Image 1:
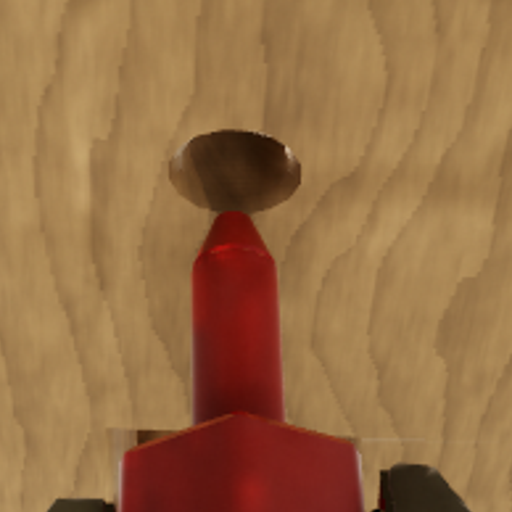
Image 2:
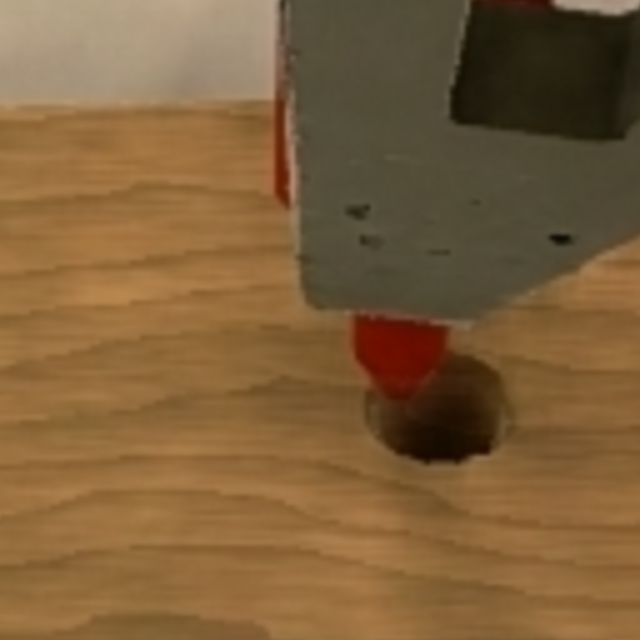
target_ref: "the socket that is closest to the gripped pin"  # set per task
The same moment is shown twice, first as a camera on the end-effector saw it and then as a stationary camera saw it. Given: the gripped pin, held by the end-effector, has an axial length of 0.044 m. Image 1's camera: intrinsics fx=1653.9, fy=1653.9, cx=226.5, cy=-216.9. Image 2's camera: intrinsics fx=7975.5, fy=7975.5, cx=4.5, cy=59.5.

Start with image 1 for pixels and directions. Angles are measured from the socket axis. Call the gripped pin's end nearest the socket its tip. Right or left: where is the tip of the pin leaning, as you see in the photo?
left
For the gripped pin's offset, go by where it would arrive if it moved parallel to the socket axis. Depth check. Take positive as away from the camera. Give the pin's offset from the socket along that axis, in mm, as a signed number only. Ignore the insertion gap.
+3.1
